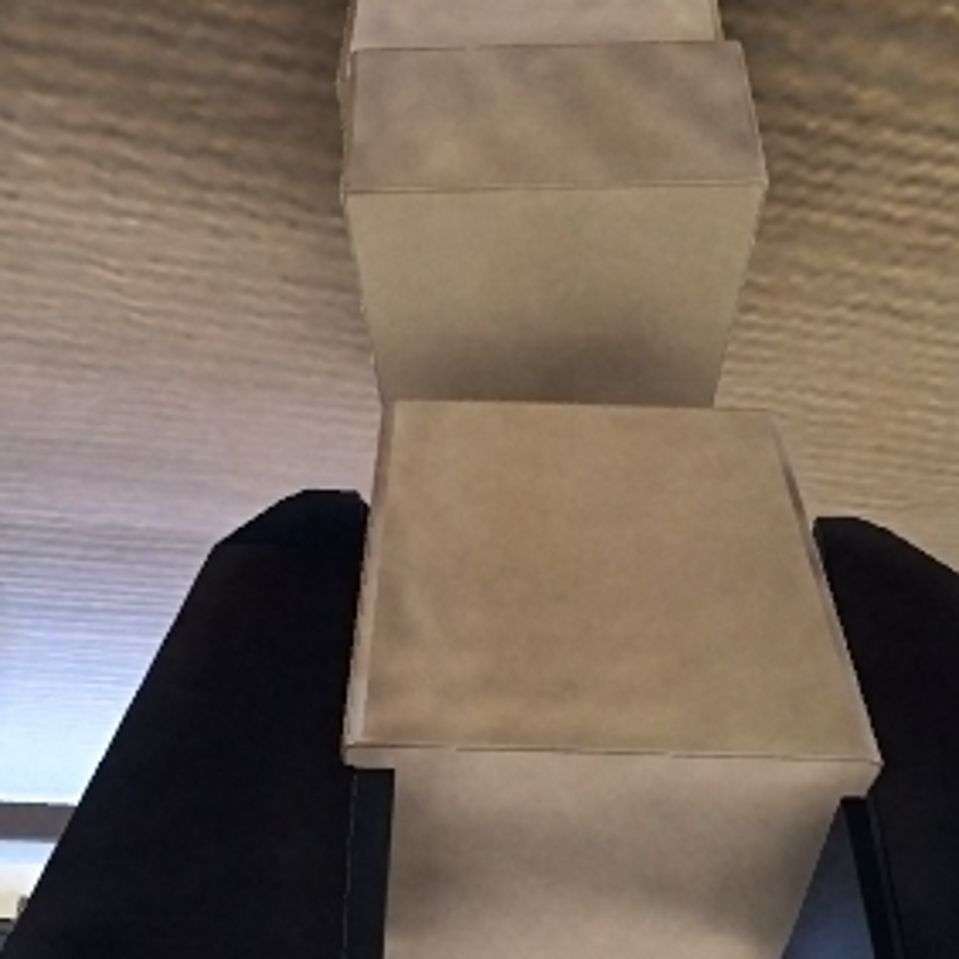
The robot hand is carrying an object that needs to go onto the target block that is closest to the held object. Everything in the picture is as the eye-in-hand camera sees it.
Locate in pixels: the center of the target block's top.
[547, 429]

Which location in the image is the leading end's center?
[569, 535]

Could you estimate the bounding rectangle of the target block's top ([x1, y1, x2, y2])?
[336, 180, 773, 578]

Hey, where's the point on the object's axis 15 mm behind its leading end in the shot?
[576, 684]

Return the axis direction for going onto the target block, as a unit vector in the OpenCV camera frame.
[-0.02, -0.85, 0.52]

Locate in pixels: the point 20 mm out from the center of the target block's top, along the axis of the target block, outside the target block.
[556, 635]

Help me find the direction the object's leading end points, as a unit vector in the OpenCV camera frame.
[0.00, -0.69, 0.73]

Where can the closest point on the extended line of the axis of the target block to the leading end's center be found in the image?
[552, 549]

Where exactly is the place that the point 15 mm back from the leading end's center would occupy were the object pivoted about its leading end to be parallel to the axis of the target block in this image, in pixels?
[578, 709]

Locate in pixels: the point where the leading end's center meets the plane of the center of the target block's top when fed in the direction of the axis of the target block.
[563, 413]

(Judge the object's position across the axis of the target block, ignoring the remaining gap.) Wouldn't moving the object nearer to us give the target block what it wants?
No

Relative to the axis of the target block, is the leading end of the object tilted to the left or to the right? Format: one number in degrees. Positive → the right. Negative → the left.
0

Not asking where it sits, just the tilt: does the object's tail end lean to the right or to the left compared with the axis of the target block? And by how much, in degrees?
0 degrees

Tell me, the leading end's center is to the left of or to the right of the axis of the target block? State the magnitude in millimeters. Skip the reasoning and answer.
1.5 mm right

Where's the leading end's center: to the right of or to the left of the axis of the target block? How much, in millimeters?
1.5 mm right

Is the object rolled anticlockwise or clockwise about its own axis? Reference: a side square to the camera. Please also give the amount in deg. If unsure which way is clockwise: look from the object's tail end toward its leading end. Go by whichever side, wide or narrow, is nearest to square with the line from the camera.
6 degrees clockwise

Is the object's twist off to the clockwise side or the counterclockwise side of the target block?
clockwise

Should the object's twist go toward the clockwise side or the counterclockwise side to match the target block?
counterclockwise

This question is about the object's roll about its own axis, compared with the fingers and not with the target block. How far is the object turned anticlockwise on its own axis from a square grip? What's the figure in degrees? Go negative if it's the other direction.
1

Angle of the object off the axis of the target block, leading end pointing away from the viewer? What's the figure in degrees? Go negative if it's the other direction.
15

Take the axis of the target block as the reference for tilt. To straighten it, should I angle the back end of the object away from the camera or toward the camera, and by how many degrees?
Away from the camera, 15 degrees
